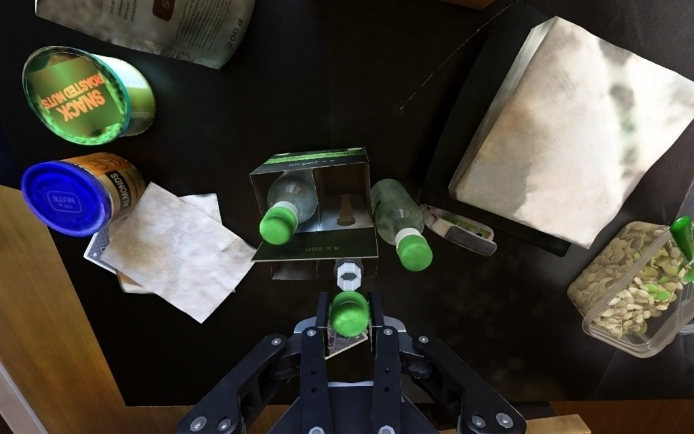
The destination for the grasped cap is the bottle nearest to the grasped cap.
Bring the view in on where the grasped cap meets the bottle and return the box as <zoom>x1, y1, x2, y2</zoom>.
<zoom>290, 270, 390, 370</zoom>
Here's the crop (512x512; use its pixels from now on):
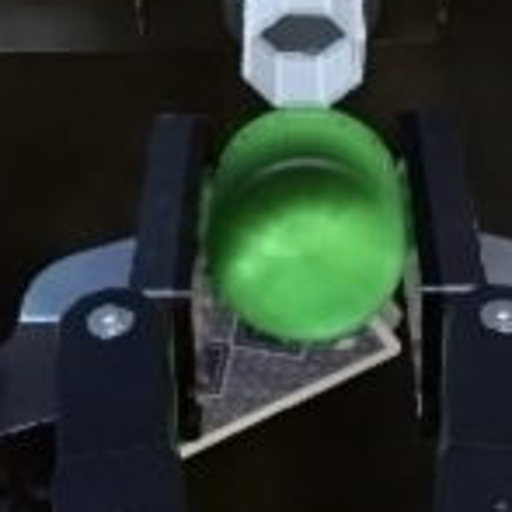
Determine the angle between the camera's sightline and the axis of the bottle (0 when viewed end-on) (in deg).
35°
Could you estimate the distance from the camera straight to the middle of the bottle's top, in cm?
23.5 cm
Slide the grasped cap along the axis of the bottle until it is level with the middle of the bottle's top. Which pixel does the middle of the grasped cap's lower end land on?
(302, 49)
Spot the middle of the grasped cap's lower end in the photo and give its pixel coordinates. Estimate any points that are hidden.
(306, 194)
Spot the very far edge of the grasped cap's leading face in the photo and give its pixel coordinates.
(308, 283)
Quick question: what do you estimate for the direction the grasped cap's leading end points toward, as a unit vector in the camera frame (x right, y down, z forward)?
[0.00, -0.11, 0.99]
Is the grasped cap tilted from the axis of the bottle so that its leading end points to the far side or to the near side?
far side
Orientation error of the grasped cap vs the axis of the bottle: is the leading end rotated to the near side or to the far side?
far side
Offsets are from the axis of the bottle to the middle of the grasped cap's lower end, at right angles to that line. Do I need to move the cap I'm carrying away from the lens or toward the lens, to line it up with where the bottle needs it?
I need to move it away from the lens.
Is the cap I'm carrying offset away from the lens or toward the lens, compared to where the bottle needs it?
It's offset toward the lens.
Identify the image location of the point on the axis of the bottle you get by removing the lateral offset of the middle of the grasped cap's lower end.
(308, 205)
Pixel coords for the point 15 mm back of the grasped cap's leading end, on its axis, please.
(306, 246)
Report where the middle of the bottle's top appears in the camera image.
(303, 58)
